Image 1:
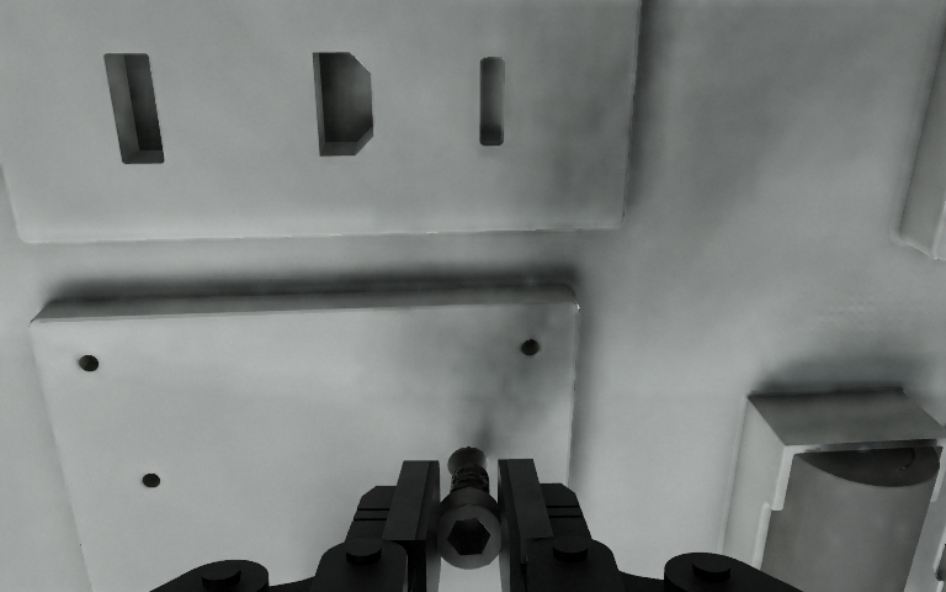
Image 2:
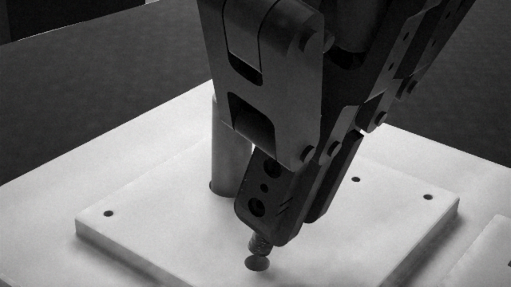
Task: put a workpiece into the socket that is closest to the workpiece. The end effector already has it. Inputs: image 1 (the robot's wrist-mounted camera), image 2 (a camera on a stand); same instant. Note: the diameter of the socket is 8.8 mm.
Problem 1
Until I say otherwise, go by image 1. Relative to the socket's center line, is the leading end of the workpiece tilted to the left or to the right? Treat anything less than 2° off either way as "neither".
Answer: right

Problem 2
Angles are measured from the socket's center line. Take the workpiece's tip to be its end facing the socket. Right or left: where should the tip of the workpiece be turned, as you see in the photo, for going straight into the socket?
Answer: left

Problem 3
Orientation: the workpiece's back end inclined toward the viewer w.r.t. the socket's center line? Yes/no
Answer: yes

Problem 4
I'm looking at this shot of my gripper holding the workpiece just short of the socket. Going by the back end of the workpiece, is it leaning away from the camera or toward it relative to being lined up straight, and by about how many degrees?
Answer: Toward the camera, 16.5°
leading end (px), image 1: [470, 480]
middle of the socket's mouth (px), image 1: [467, 464]
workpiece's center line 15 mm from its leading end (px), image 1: [469, 508]
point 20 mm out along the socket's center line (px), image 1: [476, 523]
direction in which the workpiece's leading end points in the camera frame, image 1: [0.01, -0.13, 0.99]
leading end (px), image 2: [259, 248]
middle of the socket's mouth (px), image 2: [257, 262]
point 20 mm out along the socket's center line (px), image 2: [259, 216]
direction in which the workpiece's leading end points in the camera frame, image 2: [-0.31, 0.77, 0.56]
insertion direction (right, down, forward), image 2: [-0.04, 0.86, 0.51]
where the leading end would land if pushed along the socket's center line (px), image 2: [258, 263]
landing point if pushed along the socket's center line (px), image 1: [467, 463]
